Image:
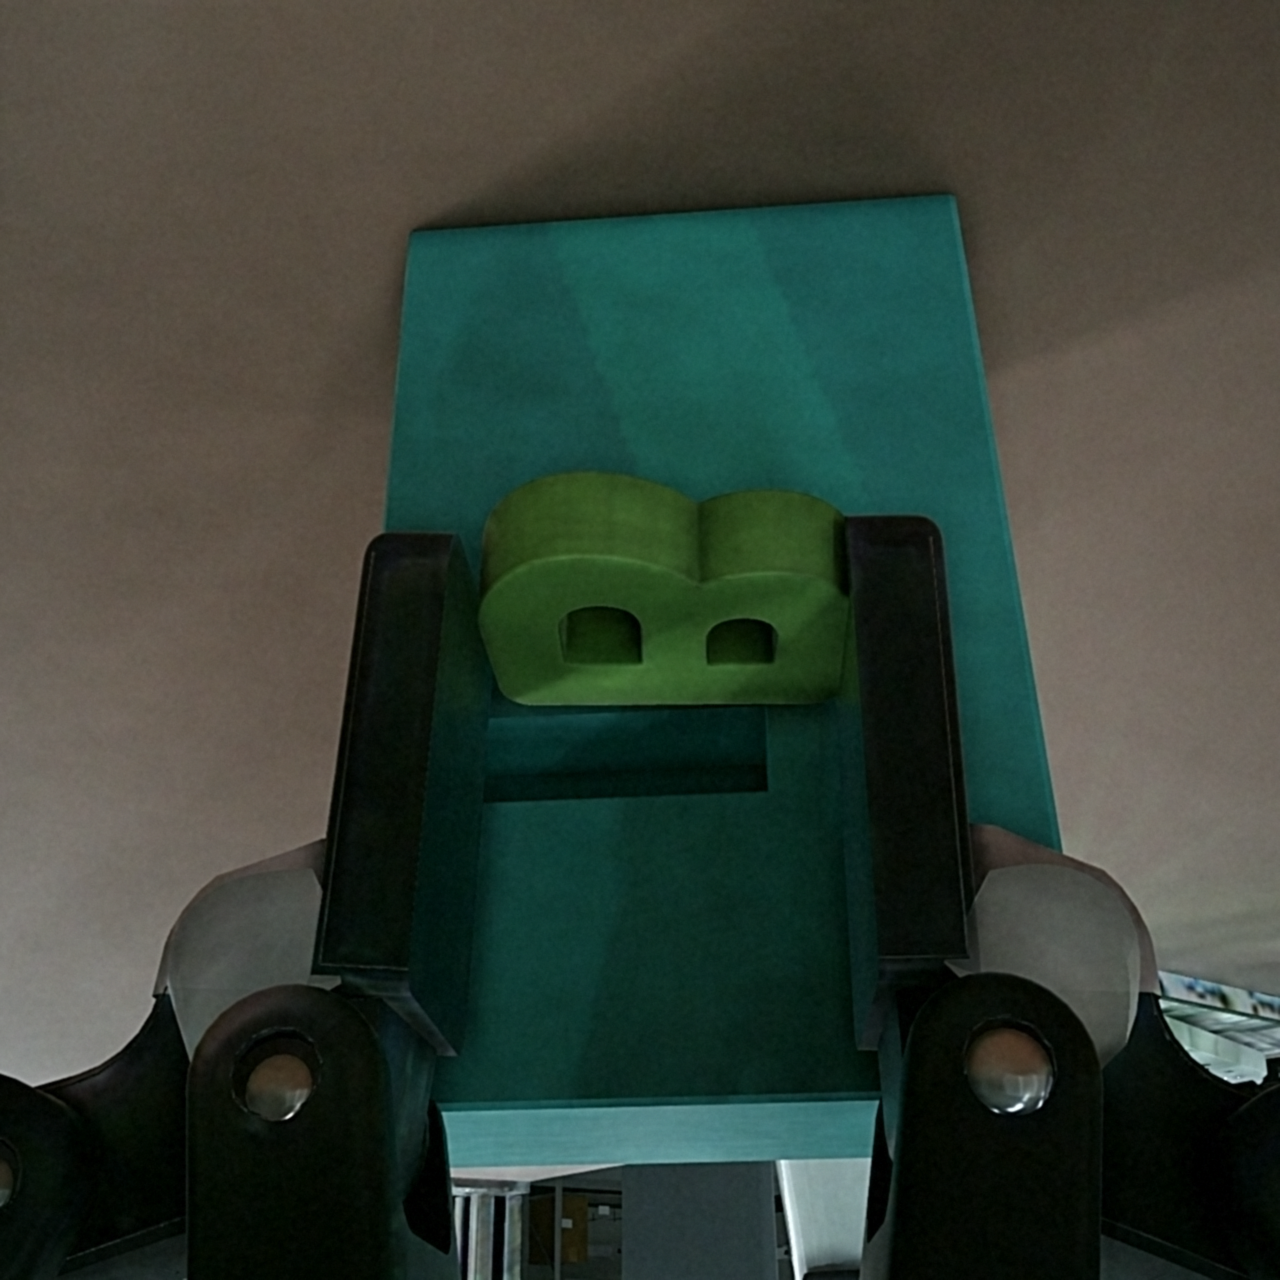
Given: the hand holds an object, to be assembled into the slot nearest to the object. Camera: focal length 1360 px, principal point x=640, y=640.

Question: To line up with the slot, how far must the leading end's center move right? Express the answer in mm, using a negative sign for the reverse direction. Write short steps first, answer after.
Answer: Leading end at x=671, y=666, slot at x=605, y=754
Gap along the axis ≈ 10.4 mm
Pushed straight in, it lands at x=677, y=712
Its miss has a component of 79.7 px right
Scale that way ≈ 10.16 px/mm
Offset = 79.7 / 10.16 = 7.8 mm
Answer: -7.8

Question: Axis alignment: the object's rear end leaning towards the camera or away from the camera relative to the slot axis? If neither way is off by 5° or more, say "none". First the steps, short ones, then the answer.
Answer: Leading end at x=671, y=666
20 mm back along its center line: x=671, y=547
If it were straight, that would be at x=656, y=553
The difference has a component of 3.8 px away from the camera
At about 10.76 px/mm, that's 3.8 / 10.76 = 0.4 mm
Its rear end leans asin(0.4 / 20) = 1° that way, so its leading end points towards the camera
Answer: none

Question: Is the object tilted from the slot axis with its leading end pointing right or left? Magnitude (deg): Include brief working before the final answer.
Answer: Leading end at x=671, y=666
20 mm back along its center line: x=671, y=547
If it were straight, that would be at x=656, y=553
The difference has a component of 15.8 px right
At about 12.59 px/mm, that's 15.8 / 12.59 = 1.3 mm
Its rear end leans asin(1.3 / 20) = 4° that way, so its leading end points left
Answer: left, 4°

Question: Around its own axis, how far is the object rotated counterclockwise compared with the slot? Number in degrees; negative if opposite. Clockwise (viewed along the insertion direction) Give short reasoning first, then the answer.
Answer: Across its leading end, its midline runs from x=510, y=667 to x=833, y=665
Matched to the slot, that would run from x=510, y=669 to x=833, y=662
So it's rolled about 1° clockwise
Answer: -1

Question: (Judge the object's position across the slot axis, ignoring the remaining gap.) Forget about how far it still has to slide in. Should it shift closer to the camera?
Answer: Yes

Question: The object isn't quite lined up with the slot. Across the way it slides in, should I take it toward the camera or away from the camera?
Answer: toward
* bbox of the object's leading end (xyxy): [508, 627, 836, 706]
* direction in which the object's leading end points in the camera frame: [0.02, 0.49, 0.87]
